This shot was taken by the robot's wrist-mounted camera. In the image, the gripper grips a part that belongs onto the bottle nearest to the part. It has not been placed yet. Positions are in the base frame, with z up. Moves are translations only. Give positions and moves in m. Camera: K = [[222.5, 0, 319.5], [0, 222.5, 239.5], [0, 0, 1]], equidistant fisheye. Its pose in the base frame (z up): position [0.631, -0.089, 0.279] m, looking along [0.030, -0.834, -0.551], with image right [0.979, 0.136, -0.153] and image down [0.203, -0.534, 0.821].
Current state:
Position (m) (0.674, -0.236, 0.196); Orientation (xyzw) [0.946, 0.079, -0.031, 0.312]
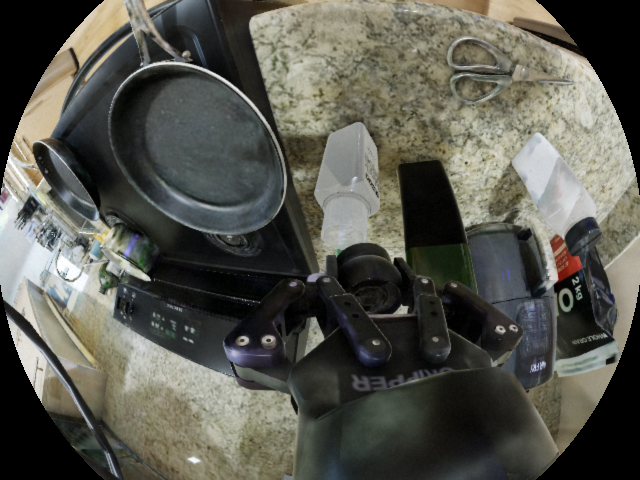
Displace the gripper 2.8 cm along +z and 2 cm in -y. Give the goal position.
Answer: (0.674, -0.256, 0.224)
